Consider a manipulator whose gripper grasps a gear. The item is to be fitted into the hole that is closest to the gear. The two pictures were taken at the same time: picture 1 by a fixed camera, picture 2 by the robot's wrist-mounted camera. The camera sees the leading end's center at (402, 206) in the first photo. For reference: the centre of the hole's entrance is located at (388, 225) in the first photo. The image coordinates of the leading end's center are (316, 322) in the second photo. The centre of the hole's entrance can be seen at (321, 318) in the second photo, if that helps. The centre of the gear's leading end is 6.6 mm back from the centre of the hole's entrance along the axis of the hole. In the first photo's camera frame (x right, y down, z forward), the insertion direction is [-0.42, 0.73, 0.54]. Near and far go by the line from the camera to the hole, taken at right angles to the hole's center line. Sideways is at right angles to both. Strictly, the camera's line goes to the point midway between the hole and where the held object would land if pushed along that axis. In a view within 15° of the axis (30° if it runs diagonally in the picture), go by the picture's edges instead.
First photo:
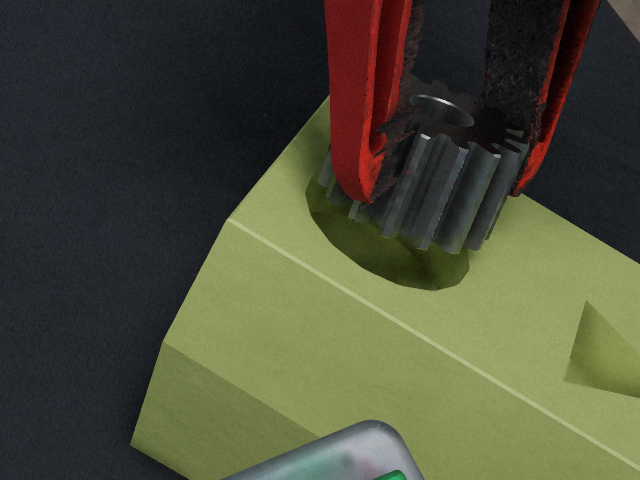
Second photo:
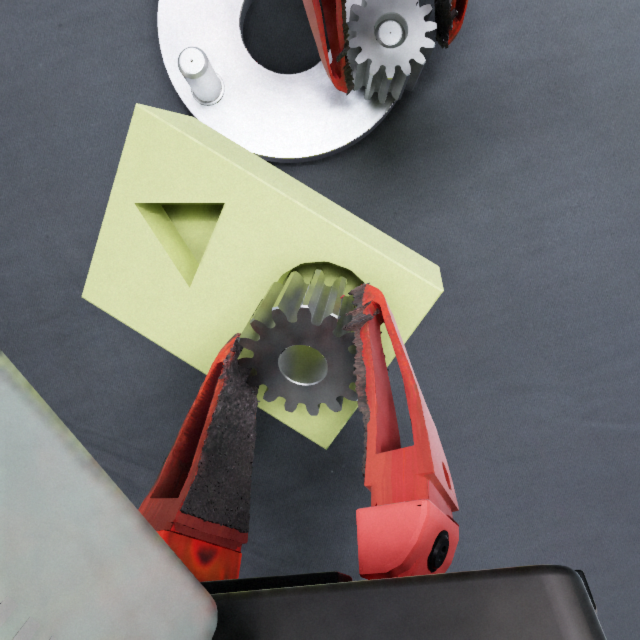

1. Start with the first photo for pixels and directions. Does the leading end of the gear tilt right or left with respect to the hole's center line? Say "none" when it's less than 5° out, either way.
right
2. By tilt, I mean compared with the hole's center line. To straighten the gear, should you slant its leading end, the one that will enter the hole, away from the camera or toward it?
away
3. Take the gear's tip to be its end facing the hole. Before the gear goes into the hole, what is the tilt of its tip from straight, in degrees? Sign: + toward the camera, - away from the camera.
+8°
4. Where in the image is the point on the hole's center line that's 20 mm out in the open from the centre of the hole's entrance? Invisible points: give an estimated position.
(428, 161)
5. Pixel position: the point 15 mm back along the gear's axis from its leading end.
(425, 150)
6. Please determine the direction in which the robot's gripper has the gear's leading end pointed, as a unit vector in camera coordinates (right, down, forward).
[-0.32, 0.85, 0.41]
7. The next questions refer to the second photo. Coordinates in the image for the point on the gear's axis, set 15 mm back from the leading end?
(308, 346)
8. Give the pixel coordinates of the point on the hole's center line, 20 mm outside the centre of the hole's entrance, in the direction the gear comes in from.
(307, 338)
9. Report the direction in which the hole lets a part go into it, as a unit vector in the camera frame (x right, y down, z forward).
[0.23, -0.34, 0.91]
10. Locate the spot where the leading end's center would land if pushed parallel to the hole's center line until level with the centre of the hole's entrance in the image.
(320, 316)
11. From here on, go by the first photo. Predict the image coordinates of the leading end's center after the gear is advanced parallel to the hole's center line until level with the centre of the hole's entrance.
(390, 227)
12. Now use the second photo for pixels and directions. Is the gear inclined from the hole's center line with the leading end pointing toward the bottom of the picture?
no
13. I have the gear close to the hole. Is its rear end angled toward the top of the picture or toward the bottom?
Bottom
